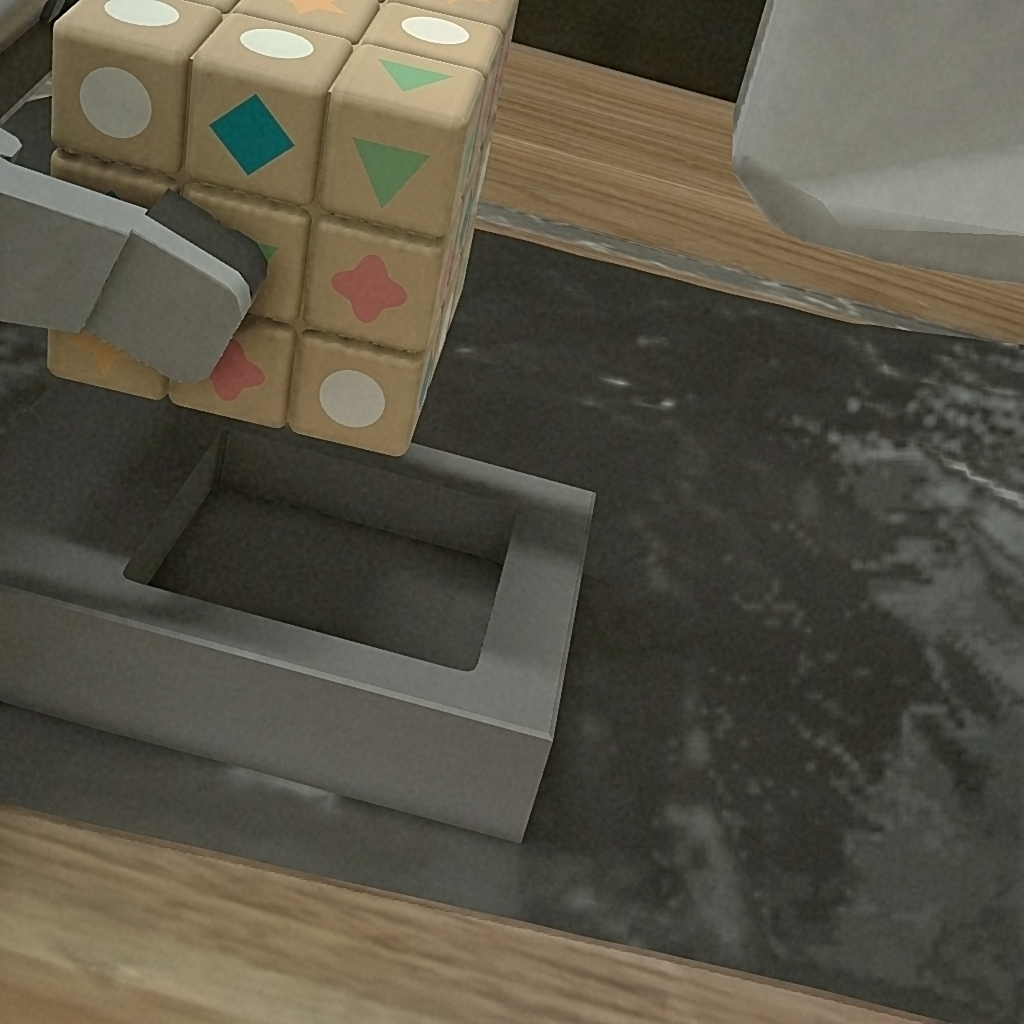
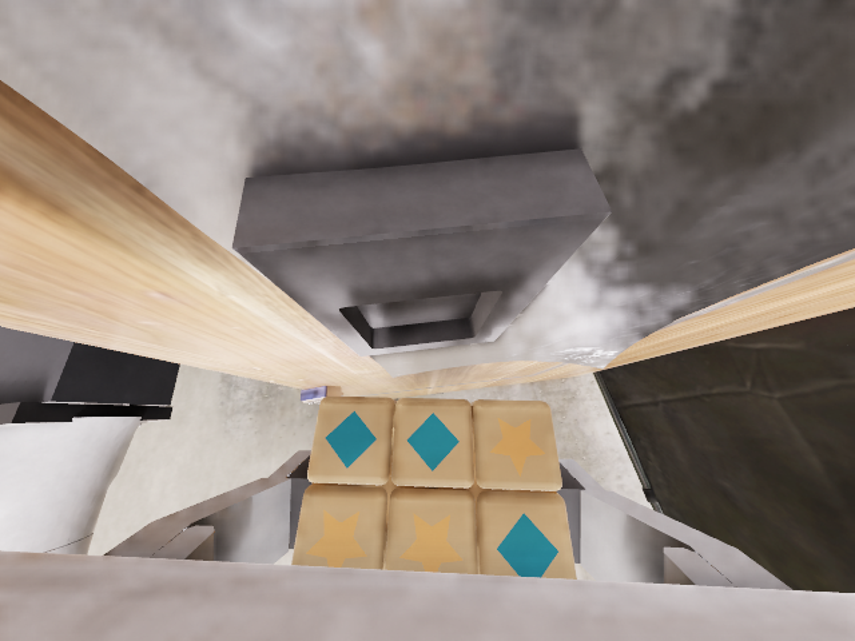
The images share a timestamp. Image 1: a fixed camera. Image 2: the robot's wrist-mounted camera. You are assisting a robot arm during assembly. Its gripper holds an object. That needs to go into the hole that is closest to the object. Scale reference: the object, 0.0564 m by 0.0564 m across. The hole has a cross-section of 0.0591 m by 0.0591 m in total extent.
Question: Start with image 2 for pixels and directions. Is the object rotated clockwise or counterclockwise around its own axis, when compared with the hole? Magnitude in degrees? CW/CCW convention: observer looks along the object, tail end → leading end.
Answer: 1° counterclockwise
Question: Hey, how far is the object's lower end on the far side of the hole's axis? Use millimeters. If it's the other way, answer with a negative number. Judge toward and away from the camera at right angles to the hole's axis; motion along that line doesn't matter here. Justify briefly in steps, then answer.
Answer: Image 2: leading end at (433, 404), hole at (423, 326)
Image 1: leading end at (271, 332), hole at (337, 539)
Let g be the gap along the axis, d the offset away from image 2's camera, and s the offset to the right in image 2
s ≈ 0.7 mm
In image 2 it looks 27.1 mm out along the axis: 0.94 g + 0.33 d = 27.1
In image 1 it looks -17.8 mm across the axis (right is positive): 1.0 d + 0.1 s = -17.8
Solving: g = 35.1 mm, d = -17.9 mm
Answer: -17.9
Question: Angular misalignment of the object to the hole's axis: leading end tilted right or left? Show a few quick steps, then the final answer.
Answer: Leading end at (433, 404)
30 mm back along its center line: (432, 509)
If it were straight, that would be at (446, 508)
The difference has a component of 13.9 px left
At about 3.32 px/mm, that's 13.9 / 3.32 = 4.2 mm
Its tail end leans asin(4.2 / 30) = 8° that way, so its leading end points right
Answer: Right
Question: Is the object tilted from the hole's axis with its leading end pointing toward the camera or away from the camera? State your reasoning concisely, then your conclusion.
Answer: Leading end at (433, 404)
30 mm back along its center line: (432, 509)
If it were straight, that would be at (446, 508)
The difference has a component of 1.0 px toward the camera
At about 1.2 px/mm, that's 1.0 / 1.2 = 0.8 mm
Its tail end leans asin(0.8 / 30) = 2° that way, so its leading end points away from the camera
Answer: Away
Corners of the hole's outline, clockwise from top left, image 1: (223, 427), (519, 507), (474, 674), (117, 577)
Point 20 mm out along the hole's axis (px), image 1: (358, 440)
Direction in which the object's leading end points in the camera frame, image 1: [-0.19, 0.79, 0.59]
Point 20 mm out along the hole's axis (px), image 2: (428, 369)
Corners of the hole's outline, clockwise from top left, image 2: (336, 308), (503, 290), (474, 337), (372, 349)
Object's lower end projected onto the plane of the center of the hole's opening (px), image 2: (422, 311)
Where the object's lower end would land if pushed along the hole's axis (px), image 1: (239, 511)
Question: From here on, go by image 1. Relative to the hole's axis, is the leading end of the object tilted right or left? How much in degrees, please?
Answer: 3° right
